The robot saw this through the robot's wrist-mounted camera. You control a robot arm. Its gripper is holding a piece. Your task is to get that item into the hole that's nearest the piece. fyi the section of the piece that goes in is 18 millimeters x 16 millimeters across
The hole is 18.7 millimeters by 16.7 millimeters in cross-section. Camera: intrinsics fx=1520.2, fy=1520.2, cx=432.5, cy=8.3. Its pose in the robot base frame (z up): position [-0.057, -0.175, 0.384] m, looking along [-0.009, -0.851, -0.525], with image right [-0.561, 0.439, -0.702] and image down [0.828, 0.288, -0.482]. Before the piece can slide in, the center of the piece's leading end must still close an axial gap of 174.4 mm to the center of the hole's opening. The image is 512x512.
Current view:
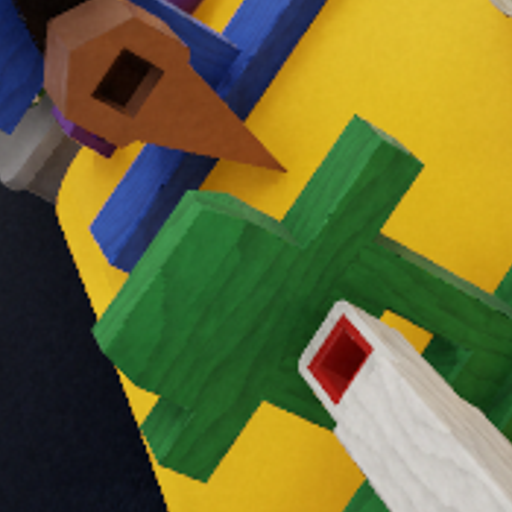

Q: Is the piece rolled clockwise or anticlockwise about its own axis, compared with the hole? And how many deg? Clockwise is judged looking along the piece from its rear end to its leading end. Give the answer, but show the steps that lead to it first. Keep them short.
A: Across its leading end, its midline runs from (321, 371) to (361, 311)
Matched to the hole, that would run from (322, 372) to (360, 311)
So it's rolled about 1° clockwise
=> 1° clockwise

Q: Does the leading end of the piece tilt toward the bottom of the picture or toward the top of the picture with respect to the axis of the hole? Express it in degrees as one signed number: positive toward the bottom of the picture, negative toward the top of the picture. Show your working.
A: Leading end at (341, 341)
50 mm back along its center line: (424, 442)
If it were straight, that would be at (441, 464)
The difference has a component of 25.2 px toward the top of the picture
At about 4.43 px/mm, that's 25.2 / 4.43 = 5.7 mm
Its rear end leans asin(5.7 / 50) = 7° that way, so its leading end points toward the bottom of the picture
=> 7

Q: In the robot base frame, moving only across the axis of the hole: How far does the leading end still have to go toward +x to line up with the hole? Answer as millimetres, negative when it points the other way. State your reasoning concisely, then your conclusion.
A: Move to the right ≈ -0.5 mm, along [-0.62, 0.00, -0.78]
Move toward the bottom of the picture ≈ 0.2 mm, along [0.78, 0.00, -0.62]
x: -0.5 × -0.62 + 0.2 × 0.78 = 0.5 mm
=> 0.5

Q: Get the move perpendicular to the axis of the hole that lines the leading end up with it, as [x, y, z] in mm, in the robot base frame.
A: [0.5, 0.0, 0.3]

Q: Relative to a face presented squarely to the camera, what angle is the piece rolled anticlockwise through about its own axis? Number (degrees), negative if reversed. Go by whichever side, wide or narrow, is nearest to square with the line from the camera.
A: 18

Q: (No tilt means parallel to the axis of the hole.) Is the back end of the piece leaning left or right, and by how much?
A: Left, 4°

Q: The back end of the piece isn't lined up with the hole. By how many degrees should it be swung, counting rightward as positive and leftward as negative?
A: +4°

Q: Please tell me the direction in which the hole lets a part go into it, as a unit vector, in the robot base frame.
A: [0.00, -1.00, 0.00]
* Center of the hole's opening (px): (128, 83)
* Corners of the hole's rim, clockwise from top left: (123, 47), (165, 71), (133, 119), (90, 96)
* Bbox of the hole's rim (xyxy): [90, 47, 165, 119]
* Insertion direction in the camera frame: [-0.44, -0.29, 0.85]
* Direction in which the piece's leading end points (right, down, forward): [-0.37, -0.19, 0.91]
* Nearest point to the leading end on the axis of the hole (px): (339, 343)
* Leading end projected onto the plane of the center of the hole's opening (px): (129, 82)
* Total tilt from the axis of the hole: 8°
